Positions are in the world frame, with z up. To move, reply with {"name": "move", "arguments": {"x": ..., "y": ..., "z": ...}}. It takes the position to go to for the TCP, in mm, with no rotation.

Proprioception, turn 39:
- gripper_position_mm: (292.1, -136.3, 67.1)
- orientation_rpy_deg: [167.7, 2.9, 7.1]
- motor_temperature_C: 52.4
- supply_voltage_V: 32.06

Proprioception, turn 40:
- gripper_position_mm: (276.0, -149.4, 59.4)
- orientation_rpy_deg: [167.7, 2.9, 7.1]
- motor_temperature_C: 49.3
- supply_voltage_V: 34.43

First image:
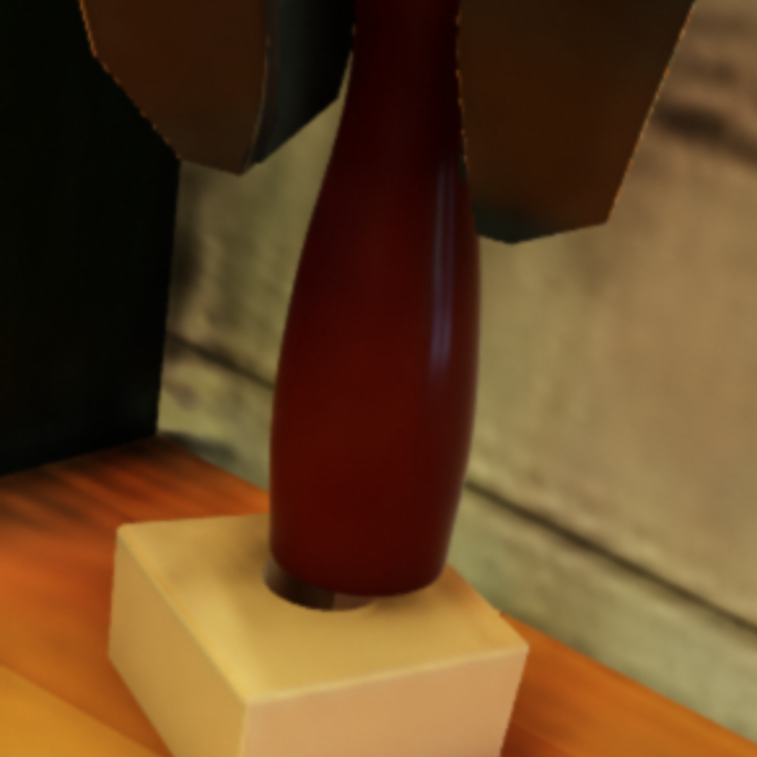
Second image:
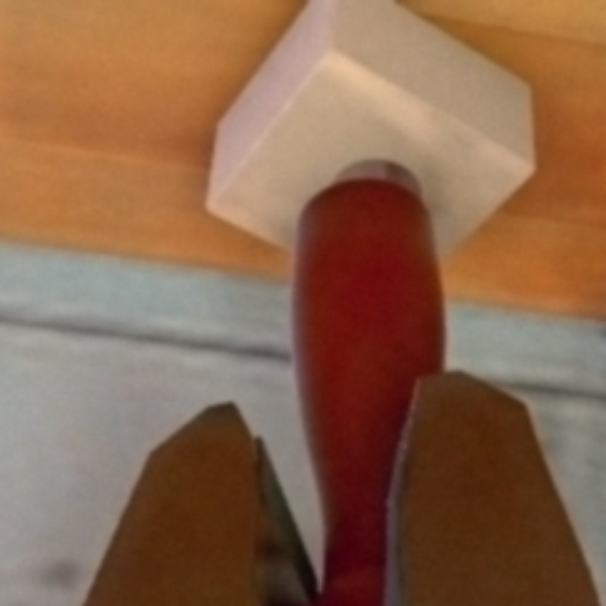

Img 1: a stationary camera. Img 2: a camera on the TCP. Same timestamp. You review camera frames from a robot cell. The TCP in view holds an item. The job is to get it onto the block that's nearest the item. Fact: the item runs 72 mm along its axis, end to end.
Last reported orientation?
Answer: [167.7, 2.9, 7.1]
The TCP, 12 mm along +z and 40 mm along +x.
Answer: {"name": "move", "arguments": {"x": 316.0, "y": -149.4, "z": 71.4}}
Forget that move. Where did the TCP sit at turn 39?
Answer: (292.1, -136.3, 67.1)
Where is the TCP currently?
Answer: (276.0, -149.4, 59.4)
